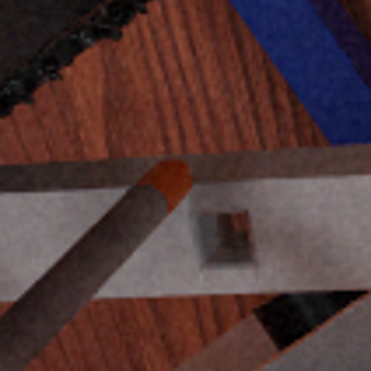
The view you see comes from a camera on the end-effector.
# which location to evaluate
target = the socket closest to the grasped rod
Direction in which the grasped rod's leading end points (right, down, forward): [0.30, -0.19, 0.93]
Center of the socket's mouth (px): [223, 239]
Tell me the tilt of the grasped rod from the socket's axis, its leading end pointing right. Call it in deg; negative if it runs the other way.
-1
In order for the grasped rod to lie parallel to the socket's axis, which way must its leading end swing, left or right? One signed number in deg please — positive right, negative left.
+1
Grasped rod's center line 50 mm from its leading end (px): [40, 314]
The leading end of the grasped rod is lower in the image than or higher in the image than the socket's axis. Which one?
Higher
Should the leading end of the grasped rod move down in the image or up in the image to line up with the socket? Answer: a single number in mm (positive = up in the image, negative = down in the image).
-8.2
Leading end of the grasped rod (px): [180, 170]
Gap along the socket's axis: 0.8 mm
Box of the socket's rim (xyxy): [194, 212, 253, 266]
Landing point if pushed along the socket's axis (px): [182, 168]
